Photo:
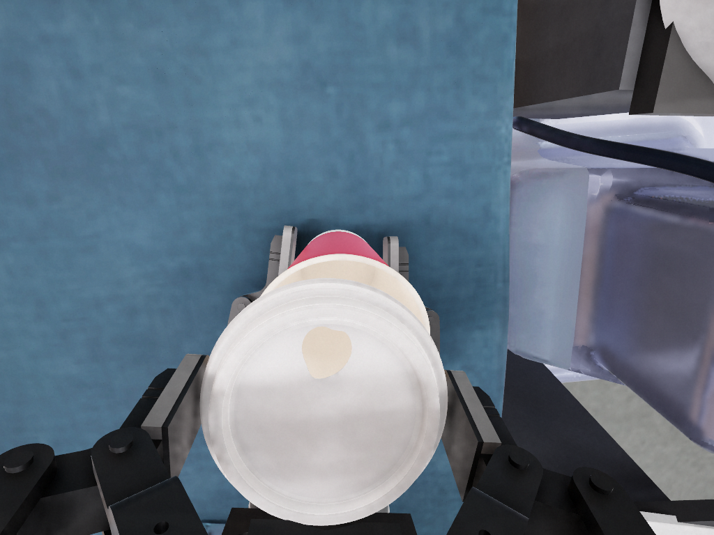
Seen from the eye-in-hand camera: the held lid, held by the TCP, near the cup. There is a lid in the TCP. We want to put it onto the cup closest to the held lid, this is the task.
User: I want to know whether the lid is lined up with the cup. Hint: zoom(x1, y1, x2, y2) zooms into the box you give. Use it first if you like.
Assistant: zoom(120, 90, 550, 520)
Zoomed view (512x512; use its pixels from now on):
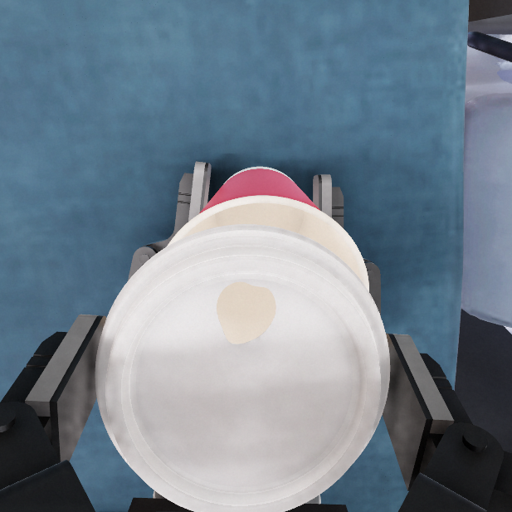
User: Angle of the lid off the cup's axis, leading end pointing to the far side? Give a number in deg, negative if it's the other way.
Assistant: +12
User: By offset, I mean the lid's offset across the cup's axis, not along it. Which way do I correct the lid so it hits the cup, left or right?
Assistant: right
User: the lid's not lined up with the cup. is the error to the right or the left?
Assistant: to the left
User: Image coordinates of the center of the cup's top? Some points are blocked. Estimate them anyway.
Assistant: (262, 301)
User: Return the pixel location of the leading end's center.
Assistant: (246, 367)
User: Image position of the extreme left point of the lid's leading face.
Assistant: (98, 370)
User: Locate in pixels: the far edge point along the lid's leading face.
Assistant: (246, 502)
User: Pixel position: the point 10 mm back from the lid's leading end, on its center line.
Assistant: (246, 382)
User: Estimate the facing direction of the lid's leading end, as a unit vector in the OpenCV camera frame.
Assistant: [-0.08, -0.09, 0.99]
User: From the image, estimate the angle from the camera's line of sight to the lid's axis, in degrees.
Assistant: 23°
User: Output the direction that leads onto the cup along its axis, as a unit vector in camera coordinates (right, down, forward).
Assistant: [-0.05, -0.30, 0.95]
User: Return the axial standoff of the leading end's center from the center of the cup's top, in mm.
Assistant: 39.0 mm
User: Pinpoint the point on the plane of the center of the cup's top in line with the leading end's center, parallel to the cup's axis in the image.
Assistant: (248, 301)
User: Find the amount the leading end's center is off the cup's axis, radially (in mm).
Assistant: 5.1 mm
